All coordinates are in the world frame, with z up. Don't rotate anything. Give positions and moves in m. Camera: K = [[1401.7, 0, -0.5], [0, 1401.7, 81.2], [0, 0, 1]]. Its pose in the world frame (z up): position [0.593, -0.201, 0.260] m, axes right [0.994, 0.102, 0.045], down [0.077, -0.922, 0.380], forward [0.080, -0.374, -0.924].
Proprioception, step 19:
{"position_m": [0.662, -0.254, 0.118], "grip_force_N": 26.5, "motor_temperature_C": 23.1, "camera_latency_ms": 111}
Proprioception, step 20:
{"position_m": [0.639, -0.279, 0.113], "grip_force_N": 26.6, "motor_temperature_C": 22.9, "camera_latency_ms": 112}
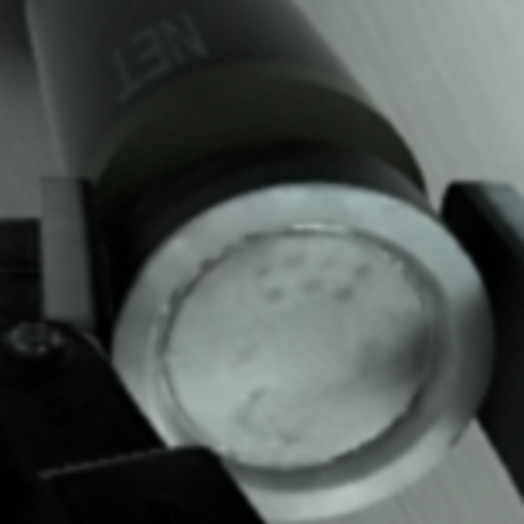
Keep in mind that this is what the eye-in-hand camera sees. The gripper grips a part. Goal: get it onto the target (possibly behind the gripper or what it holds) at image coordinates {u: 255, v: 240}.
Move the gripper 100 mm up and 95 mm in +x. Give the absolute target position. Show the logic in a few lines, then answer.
Now at [0.639, -0.279, 0.113]
Move by [0.095, 0.000, 0.100]
x: 0.639 + 0.095 = 0.734
y: -0.279 + 0.000 = -0.279
z: 0.113 + 0.100 = 0.213
So: [0.734, -0.279, 0.213]
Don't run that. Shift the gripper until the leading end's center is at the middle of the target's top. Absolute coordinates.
[0.637, -0.274, 0.108]
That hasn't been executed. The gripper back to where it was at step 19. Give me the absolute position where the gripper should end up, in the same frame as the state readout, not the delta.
[0.662, -0.254, 0.118]
